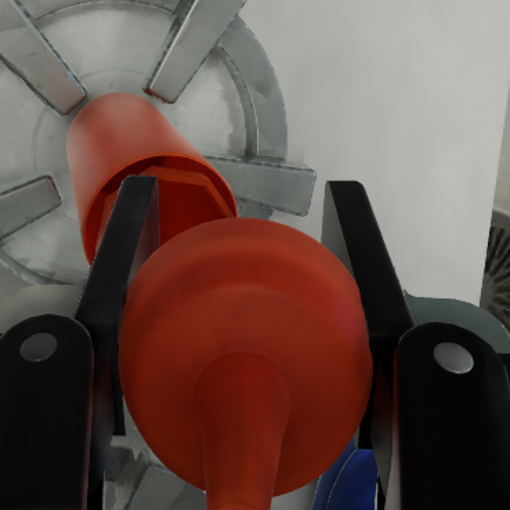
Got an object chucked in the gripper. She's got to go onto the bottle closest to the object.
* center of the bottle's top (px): [170, 241]
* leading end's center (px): [243, 338]
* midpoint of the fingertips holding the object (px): [241, 221]
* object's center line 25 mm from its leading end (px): [248, 464]
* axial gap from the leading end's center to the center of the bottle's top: 40 mm
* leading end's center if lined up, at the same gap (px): [240, 337]
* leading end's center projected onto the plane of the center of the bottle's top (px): [173, 242]
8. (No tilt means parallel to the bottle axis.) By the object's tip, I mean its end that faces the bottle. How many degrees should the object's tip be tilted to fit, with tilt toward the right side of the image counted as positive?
-20°
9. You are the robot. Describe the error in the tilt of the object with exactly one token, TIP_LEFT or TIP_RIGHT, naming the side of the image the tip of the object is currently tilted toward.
TIP_RIGHT
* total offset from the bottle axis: 1 mm
